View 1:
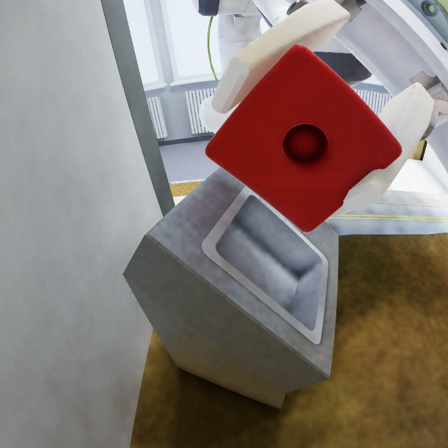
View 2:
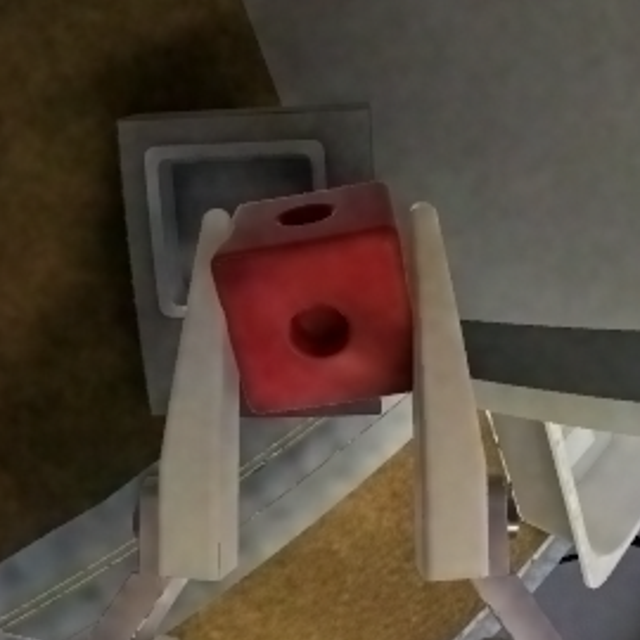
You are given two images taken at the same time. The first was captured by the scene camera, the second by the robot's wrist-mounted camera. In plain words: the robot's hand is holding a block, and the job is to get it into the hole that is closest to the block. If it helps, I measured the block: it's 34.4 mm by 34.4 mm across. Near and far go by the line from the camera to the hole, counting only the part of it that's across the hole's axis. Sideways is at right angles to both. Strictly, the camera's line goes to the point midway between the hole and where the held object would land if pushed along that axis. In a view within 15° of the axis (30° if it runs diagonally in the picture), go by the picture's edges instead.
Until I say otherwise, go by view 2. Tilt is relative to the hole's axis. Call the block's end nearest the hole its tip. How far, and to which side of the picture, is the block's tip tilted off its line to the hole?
2° to the left
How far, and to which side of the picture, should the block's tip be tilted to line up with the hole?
2° to the right
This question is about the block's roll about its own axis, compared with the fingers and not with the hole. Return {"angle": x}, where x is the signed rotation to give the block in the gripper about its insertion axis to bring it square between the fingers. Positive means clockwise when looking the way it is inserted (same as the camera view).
{"angle": 8}
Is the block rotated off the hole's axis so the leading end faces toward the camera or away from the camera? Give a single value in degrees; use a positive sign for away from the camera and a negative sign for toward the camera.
-5
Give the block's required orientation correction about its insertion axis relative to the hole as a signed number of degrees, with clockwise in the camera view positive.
8°
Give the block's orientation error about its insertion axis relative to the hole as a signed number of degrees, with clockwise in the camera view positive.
-8°
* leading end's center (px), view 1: [260, 174]
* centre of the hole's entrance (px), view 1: [280, 255]
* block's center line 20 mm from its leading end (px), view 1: [307, 126]
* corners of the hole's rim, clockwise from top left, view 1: [250, 192], [323, 259], [314, 334], [212, 249]
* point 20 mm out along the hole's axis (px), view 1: [326, 218]
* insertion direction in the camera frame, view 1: [-0.56, 0.47, 0.68]
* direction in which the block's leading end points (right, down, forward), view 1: [-0.59, 0.53, 0.61]
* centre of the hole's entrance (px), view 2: [237, 232]
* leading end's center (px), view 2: [324, 261]
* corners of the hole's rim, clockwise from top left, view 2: [156, 159], [311, 152], [319, 303], [170, 305]
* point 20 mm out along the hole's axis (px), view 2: [224, 255]
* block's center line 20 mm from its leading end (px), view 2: [321, 298]
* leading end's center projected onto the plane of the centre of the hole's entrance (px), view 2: [326, 243]
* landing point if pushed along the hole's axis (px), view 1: [232, 205]
